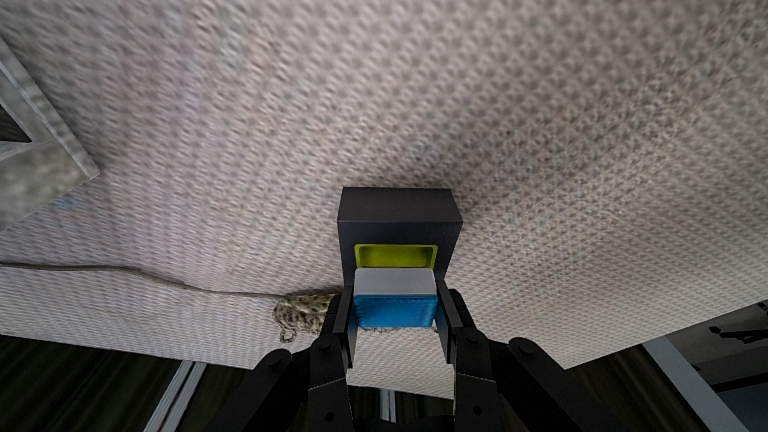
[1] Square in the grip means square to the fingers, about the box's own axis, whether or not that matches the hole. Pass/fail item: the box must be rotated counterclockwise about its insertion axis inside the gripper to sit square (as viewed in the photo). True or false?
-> True

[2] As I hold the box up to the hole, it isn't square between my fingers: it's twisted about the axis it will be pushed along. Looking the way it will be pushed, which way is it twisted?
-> Clockwise

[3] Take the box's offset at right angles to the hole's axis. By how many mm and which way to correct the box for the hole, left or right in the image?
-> 1.9 mm right

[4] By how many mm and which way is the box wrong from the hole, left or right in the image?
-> 1.9 mm left

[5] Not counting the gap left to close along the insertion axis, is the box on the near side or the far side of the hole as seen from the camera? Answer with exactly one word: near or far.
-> near

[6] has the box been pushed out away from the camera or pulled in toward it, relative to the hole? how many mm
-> pulled in toward the camera, 2.9 mm

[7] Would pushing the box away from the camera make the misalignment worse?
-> No
